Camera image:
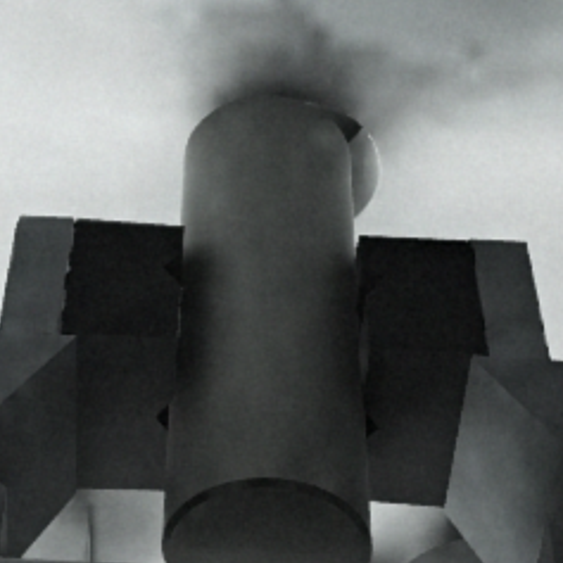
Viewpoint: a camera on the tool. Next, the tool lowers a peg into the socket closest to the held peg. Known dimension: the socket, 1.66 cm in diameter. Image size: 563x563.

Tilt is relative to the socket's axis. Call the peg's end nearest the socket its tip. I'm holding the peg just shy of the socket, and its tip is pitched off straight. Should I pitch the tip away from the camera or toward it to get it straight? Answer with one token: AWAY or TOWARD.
AWAY
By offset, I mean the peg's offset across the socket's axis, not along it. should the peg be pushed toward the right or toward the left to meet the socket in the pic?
toward the right
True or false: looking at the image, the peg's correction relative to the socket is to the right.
True
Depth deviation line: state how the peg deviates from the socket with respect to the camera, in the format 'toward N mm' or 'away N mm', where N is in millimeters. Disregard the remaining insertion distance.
toward 3 mm
